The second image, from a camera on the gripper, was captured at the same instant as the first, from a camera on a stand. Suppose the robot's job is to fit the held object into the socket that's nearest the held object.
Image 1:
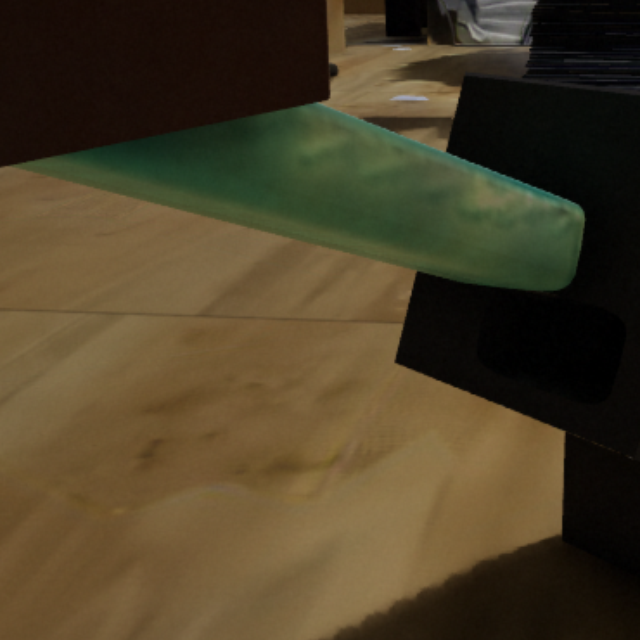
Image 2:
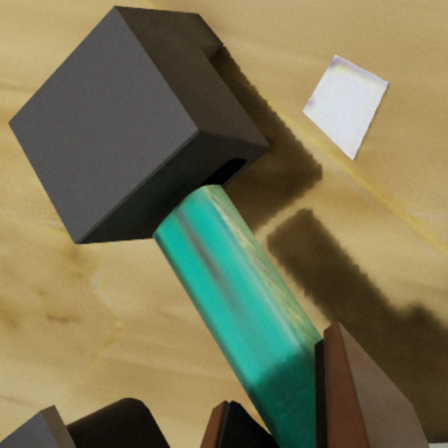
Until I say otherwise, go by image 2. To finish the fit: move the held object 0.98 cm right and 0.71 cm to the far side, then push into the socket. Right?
Not yet. Twist the held object 7° clockwise, as seen from its tail end. Then make that move, and push it straight in.

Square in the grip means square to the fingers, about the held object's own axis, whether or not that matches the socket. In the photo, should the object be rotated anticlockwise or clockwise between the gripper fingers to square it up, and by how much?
It should be rotated 11° clockwise between the fingers.
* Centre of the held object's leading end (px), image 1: (517,245)
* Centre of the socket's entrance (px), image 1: (546,342)
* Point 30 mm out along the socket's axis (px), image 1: (363,309)
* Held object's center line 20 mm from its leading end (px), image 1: (400,208)
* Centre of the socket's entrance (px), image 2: (211,184)
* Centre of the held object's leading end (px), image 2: (183,206)
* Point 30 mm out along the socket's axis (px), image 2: (271,273)
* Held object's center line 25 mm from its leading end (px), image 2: (232,284)
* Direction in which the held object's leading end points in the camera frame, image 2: [-0.53, -0.78, 0.34]
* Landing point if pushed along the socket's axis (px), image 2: (177,196)
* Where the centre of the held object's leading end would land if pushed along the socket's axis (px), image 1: (533,249)

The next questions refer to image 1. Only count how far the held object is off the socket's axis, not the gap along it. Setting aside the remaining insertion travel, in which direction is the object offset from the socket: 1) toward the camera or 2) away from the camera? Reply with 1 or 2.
2

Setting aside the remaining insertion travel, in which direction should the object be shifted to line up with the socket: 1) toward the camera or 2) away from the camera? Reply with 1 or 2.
1
